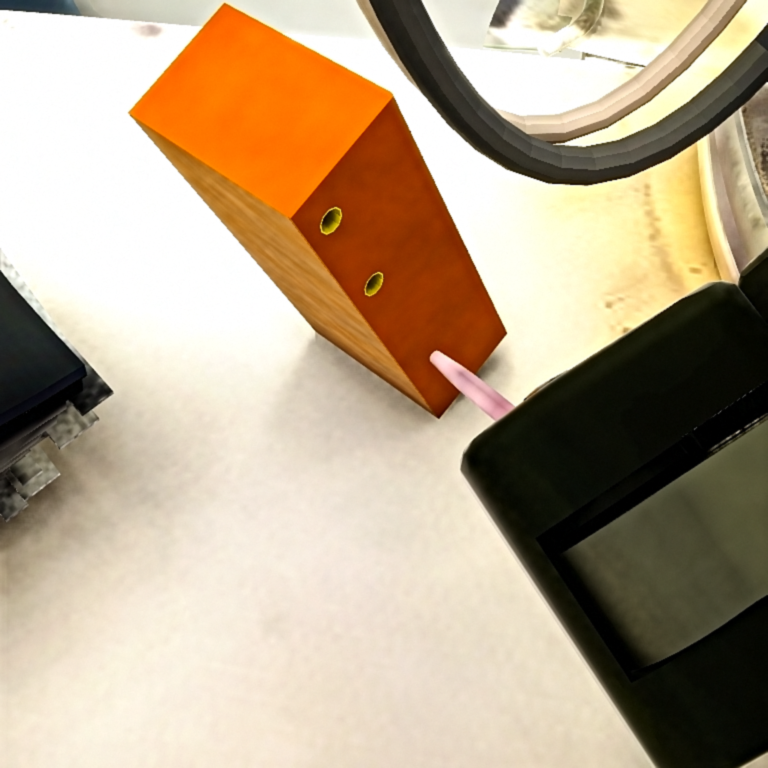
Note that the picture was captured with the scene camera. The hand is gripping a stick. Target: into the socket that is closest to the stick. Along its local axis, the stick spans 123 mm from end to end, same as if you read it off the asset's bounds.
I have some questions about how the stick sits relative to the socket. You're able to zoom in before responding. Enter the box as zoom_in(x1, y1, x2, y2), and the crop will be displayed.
zoom_in(280, 200, 550, 470)
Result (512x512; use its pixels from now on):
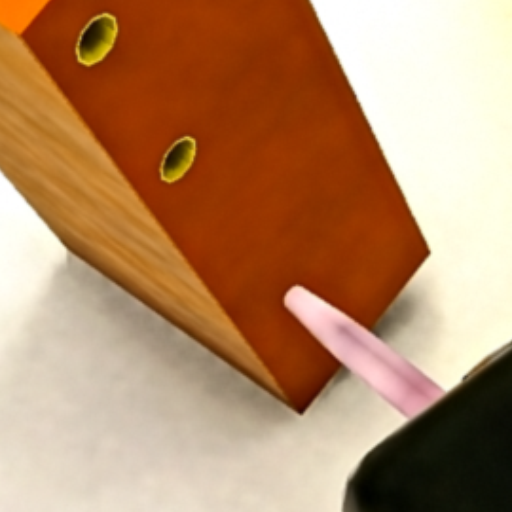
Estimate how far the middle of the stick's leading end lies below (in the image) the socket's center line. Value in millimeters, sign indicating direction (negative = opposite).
5
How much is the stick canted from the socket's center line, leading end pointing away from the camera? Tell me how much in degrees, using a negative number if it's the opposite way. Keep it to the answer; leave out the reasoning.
9
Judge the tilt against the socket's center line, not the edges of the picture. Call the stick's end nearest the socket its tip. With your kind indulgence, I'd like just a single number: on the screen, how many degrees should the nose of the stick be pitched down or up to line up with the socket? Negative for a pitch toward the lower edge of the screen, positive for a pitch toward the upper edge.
-4°
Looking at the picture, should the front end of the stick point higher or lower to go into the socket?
lower
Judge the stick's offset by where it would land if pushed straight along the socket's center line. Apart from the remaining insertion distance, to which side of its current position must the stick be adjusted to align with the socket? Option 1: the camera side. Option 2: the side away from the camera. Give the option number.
2
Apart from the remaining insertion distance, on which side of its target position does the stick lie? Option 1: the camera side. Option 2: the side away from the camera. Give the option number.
1
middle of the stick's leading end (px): (293, 296)
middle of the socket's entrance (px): (178, 159)
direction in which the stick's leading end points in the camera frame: [-0.60, -0.53, 0.60]
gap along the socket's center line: 22 mm
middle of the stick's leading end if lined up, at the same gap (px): (330, 259)
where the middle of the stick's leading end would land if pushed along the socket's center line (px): (141, 193)
